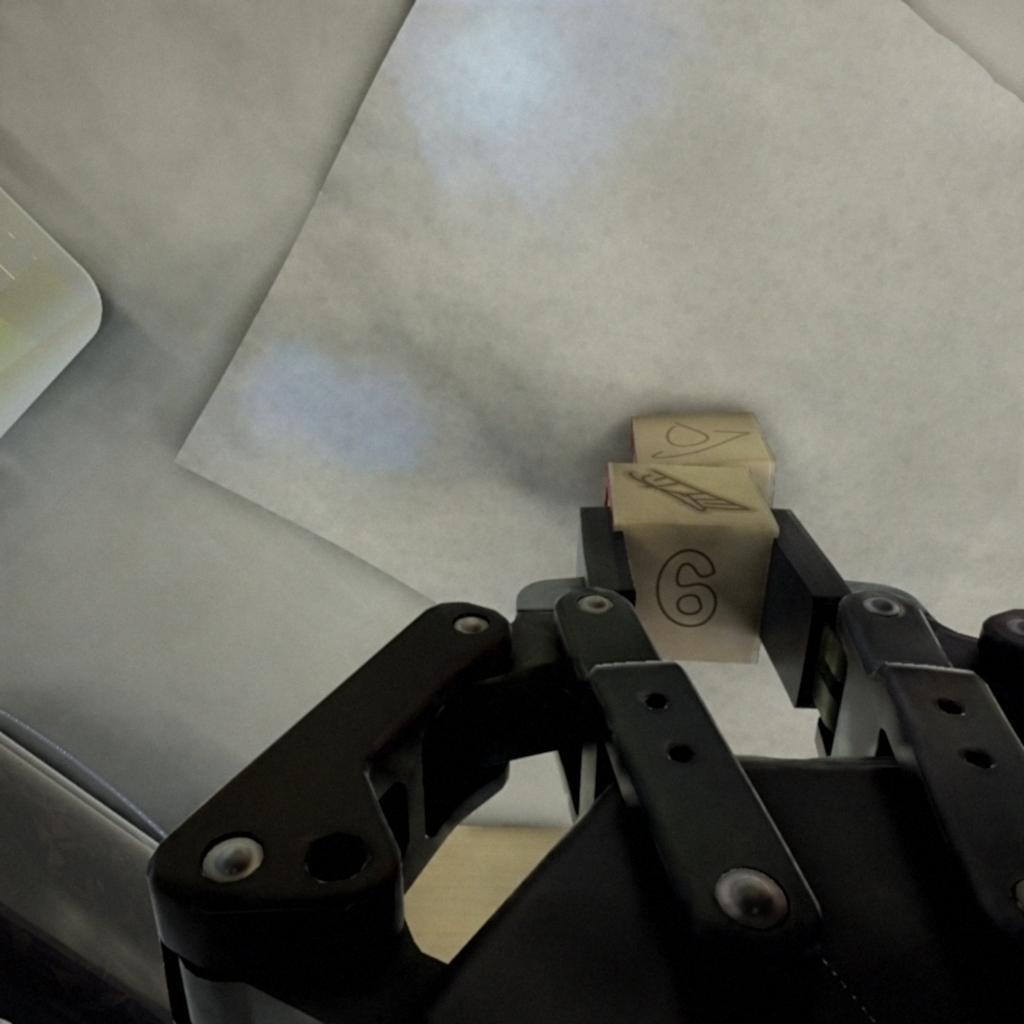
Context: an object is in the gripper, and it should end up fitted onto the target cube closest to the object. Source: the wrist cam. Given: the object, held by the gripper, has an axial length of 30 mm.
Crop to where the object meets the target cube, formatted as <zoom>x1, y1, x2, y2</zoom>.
<zoom>550, 370, 900, 720</zoom>
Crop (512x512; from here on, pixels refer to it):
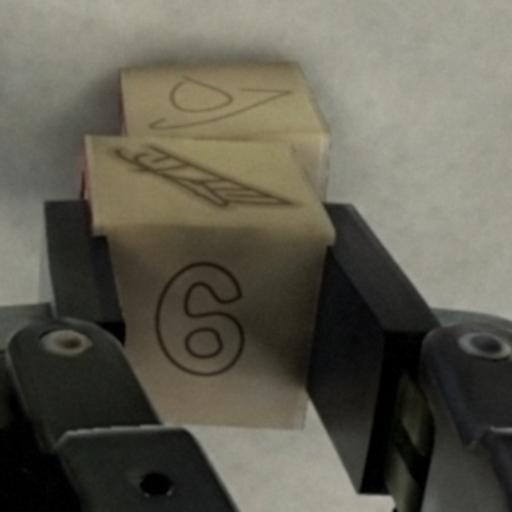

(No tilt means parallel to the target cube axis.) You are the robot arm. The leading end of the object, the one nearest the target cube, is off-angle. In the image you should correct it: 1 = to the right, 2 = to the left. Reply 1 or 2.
1

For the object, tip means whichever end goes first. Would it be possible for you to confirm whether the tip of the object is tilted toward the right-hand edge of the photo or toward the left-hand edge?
It is tilted toward the left-hand edge.

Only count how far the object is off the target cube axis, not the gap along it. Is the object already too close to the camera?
Yes

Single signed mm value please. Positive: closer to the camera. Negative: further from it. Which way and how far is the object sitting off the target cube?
3.9

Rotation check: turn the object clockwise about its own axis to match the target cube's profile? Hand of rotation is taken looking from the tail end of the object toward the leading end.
no

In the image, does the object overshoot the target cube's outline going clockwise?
Yes.

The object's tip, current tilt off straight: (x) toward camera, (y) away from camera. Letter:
y

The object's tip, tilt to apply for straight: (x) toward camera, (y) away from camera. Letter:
x

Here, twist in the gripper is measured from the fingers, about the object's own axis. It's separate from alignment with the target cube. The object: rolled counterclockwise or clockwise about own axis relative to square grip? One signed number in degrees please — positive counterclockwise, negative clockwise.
-0.7

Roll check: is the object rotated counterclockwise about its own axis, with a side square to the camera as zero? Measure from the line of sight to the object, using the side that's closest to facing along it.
no
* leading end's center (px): (176, 229)
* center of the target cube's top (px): (224, 223)
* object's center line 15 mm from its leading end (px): (188, 277)
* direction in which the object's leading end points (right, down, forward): [0.06, -0.42, 0.91]
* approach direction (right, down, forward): [0.08, -0.48, 0.88]

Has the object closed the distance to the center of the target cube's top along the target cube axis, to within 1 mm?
no
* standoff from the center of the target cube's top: 5.6 mm
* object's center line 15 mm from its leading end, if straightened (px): (186, 283)
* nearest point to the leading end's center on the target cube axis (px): (229, 242)
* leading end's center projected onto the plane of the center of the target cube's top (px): (173, 211)
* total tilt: 3.7°
